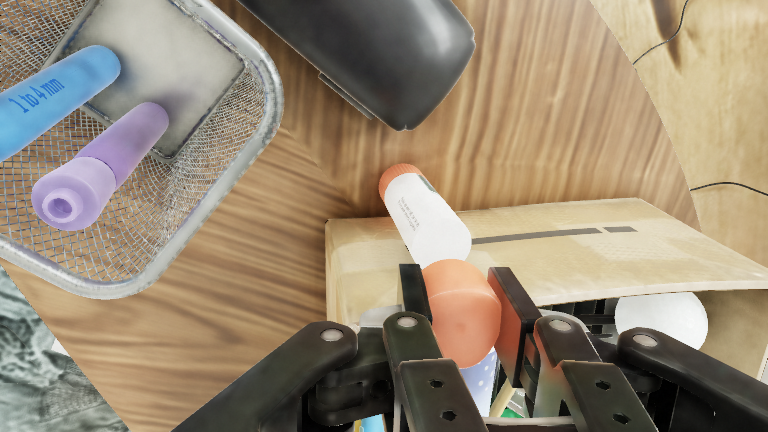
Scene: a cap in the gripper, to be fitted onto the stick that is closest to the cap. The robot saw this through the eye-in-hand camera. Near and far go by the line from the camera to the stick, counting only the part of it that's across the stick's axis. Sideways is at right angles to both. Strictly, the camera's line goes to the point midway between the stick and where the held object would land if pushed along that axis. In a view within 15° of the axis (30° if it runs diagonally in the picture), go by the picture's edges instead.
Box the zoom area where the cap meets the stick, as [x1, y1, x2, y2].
[320, 210, 510, 400]
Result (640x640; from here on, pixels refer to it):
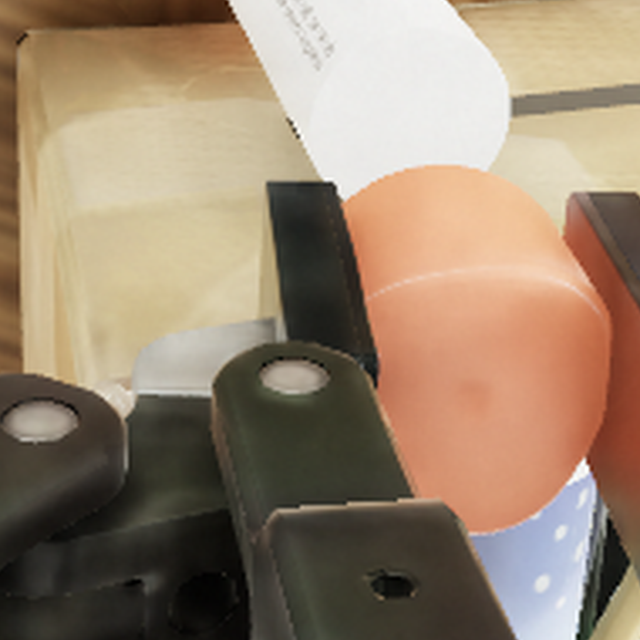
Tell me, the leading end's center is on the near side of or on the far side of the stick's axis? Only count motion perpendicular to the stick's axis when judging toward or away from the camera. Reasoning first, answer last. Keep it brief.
Leading end at (436, 291), stick at (410, 123)
Gap along the axis ≈ 39.3 mm
Pushed straight on, it lands at (341, 126)
Its miss has a component of 33.1 px to the near side
Scale that way ≈ 6.93 px/mm
Offset = 33.1 / 6.93 = 4.8 mm
Final answer: near side
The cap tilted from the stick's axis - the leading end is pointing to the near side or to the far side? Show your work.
Leading end at (436, 291)
20 mm back along its center line: (465, 375)
If it were straight, that would be at (501, 404)
The difference has a component of 39.1 px to the near side
At about 8.62 px/mm, that's 39.1 / 8.62 = 4.5 mm
Its rear end leans asin(4.5 / 20) = 13° that way, so its leading end points to the far side
Final answer: far side
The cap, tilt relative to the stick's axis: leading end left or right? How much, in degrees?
4° right
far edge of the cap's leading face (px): (501, 398)
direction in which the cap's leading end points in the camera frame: [-0.01, -0.23, 0.97]
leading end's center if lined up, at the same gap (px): (518, 286)
